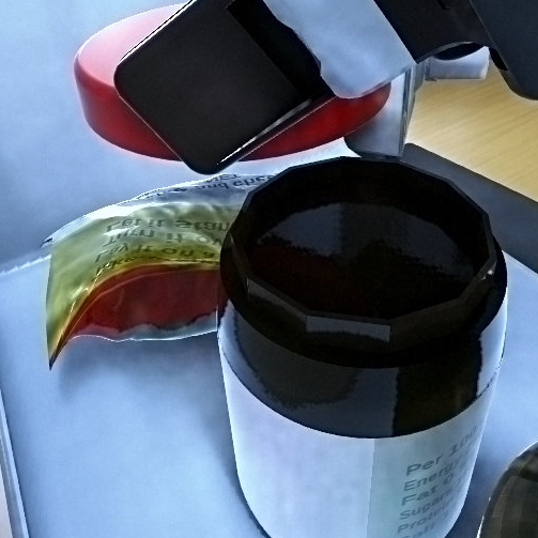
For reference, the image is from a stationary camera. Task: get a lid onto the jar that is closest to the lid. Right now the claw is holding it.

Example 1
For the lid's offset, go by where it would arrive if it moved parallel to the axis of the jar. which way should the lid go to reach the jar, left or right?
right
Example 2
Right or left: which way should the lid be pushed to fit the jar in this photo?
It should be pushed to the right.
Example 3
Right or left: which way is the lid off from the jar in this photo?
It's off to the left.
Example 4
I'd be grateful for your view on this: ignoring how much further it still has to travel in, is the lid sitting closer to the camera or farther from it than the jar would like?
farther
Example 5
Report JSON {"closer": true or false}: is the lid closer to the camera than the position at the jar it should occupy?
{"closer": false}
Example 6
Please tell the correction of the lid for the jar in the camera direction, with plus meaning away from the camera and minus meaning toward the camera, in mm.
-13.1 mm
